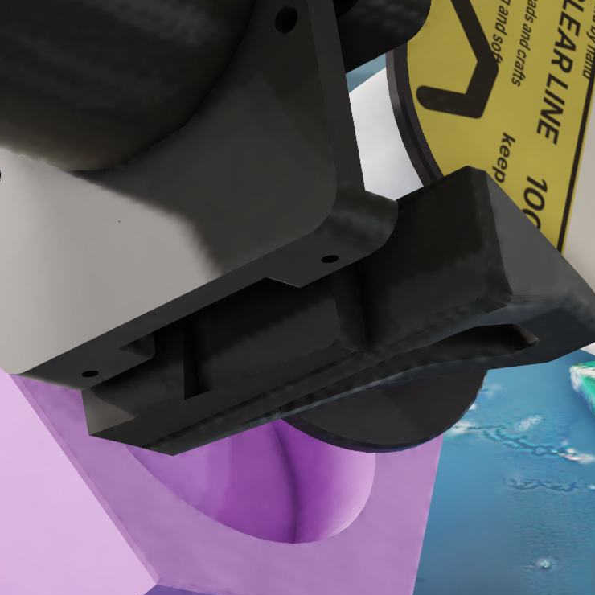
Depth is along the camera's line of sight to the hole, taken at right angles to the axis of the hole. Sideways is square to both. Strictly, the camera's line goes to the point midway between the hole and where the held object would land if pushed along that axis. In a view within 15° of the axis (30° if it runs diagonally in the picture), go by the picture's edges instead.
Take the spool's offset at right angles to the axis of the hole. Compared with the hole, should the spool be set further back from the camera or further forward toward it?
Further back

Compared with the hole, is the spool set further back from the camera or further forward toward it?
Further forward

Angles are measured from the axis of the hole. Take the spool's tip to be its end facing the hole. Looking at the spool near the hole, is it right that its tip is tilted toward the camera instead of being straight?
No

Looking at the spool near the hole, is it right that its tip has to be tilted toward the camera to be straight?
Yes

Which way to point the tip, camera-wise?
Toward the camera.

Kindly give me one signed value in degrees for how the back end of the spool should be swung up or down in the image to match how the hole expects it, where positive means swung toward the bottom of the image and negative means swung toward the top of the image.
-5°

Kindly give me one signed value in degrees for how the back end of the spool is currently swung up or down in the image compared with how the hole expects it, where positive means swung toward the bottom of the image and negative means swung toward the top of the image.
+5°

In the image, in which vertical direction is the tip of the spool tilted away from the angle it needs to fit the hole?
Up
